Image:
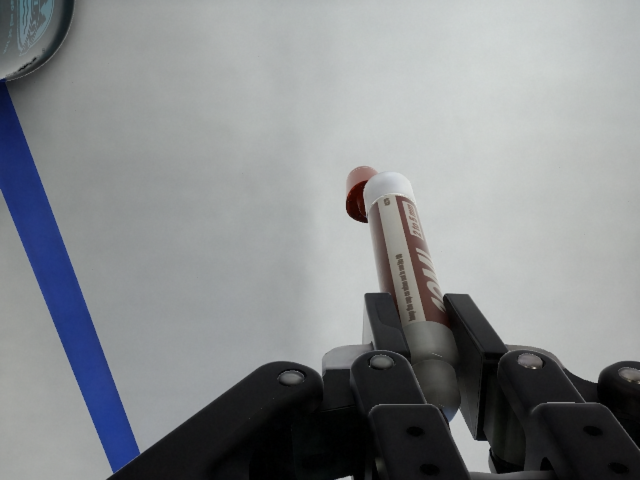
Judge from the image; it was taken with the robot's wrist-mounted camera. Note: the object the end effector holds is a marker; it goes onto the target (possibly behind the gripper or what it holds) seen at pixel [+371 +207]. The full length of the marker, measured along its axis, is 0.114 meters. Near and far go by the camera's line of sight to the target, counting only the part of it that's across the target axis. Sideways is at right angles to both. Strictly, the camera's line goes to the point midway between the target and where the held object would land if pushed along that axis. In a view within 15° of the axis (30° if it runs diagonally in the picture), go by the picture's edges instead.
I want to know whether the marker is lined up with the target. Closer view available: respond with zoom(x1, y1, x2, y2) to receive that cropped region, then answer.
zoom(330, 130, 440, 240)
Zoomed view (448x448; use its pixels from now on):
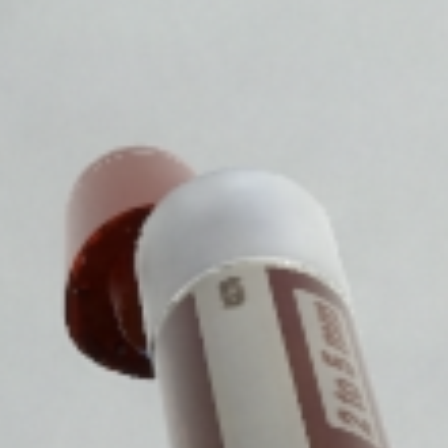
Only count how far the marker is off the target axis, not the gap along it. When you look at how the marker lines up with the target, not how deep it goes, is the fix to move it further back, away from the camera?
Yes
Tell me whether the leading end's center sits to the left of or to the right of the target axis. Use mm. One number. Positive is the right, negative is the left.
8
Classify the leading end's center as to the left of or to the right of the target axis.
right
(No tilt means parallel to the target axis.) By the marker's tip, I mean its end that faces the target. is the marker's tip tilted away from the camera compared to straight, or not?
no
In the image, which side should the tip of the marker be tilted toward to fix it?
Left
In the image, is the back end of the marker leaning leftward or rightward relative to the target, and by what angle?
Leftward, 4.0°
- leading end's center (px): (234, 254)
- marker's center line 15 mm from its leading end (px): (253, 341)
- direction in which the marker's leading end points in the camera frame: [-0.02, -0.55, 0.83]
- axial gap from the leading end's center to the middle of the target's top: 8 mm
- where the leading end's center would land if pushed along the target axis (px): (221, 221)
